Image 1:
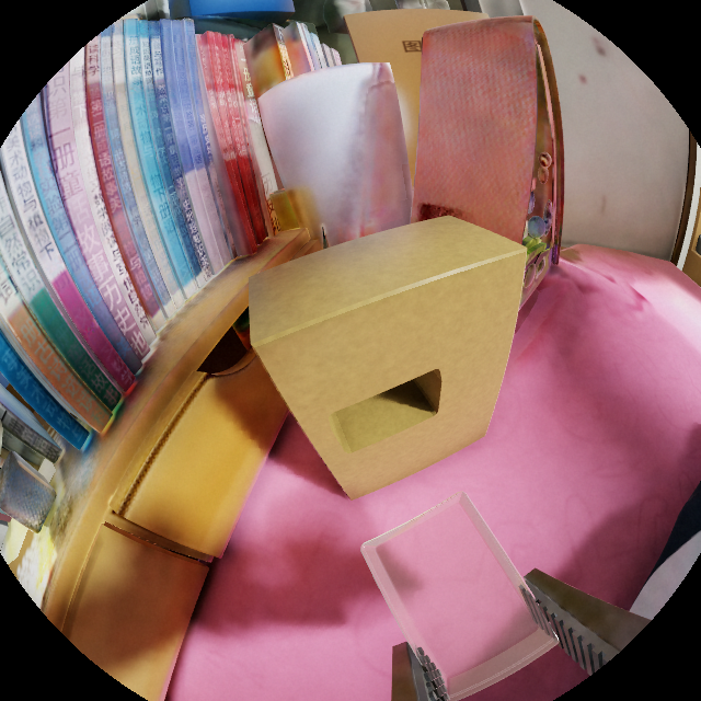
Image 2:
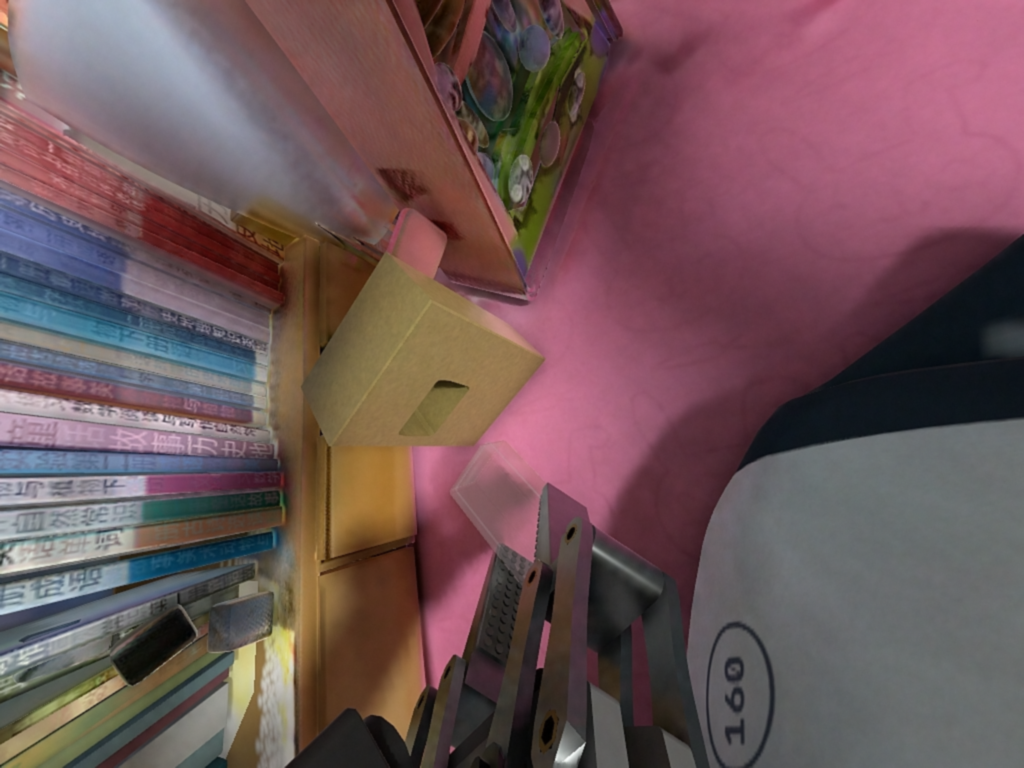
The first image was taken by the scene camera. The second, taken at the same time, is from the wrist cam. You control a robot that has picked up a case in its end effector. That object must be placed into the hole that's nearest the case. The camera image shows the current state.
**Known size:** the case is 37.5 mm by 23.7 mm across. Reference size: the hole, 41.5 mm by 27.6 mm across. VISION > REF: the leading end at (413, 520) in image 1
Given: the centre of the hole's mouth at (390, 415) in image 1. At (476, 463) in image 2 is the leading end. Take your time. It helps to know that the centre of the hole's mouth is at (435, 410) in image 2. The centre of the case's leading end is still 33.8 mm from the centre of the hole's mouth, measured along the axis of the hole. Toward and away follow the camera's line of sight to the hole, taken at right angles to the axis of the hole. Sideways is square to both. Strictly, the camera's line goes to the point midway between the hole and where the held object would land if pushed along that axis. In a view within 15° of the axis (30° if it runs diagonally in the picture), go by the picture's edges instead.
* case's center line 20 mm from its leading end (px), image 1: (441, 569)
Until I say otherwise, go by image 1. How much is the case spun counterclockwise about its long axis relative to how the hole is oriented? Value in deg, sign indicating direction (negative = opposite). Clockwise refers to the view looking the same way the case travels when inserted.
6
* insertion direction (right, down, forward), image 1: [-0.32, -0.58, 0.75]
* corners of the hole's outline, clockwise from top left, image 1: (324, 415), (442, 365), (439, 413), (344, 455)
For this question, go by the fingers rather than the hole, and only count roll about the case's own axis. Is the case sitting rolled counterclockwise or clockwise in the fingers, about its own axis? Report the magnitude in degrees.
1 degree counterclockwise
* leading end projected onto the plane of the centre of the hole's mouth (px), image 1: (375, 444)
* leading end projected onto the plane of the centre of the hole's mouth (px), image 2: (445, 421)
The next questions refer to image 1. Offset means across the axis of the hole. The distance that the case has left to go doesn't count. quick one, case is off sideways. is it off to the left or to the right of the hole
to the left
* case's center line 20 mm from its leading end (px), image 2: (499, 490)
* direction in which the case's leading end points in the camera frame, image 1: [-0.38, -0.60, 0.70]
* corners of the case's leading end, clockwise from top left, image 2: (480, 441), (504, 437), (472, 482), (446, 491)
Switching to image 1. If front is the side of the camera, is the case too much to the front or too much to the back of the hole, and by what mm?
Too much to the back, 14 mm.
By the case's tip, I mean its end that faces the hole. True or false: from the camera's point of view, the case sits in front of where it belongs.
False
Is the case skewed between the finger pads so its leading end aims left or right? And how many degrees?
0 degrees
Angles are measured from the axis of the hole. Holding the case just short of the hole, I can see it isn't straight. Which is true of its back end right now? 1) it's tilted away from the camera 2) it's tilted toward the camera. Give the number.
1
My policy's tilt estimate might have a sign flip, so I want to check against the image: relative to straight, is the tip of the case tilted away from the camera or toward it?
The tip is tilted toward the camera.
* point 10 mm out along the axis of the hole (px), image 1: (402, 437)
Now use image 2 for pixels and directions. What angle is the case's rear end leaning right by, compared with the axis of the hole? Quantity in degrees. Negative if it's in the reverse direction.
4
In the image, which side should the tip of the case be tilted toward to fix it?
Right
